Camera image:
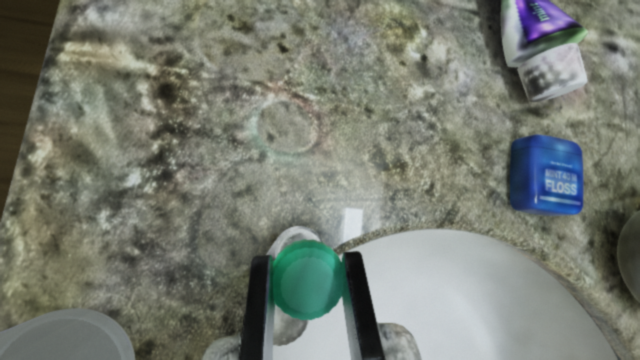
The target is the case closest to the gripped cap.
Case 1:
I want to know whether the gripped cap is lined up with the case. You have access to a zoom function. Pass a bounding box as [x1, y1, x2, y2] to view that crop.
[230, 220, 370, 360]
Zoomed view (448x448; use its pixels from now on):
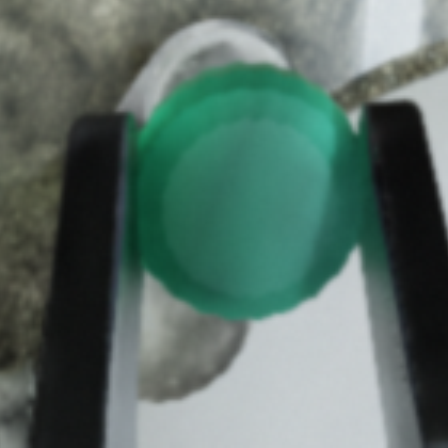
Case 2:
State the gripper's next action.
Swing the gripped cap's rear end 7° toward the top of the picture, pivoting on its leading end. Shift the gripped cap 1.8 mm left and 4.6 mm toward the top of the picture. Then push it straight on.
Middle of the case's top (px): [223, 109]
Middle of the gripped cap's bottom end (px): [246, 178]
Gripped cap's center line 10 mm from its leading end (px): [250, 207]
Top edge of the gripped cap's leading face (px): [248, 60]
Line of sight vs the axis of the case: 9°
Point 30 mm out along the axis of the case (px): [233, 143]
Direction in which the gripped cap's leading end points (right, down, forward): [-0.10, 0.02, 0.99]
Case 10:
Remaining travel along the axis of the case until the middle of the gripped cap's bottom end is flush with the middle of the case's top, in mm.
Can't tell exactly when looking along the axis: roughly 21 to 37 mm. A look from the side would settle it.
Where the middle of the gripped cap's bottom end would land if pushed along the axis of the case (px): [233, 136]
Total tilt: 7°
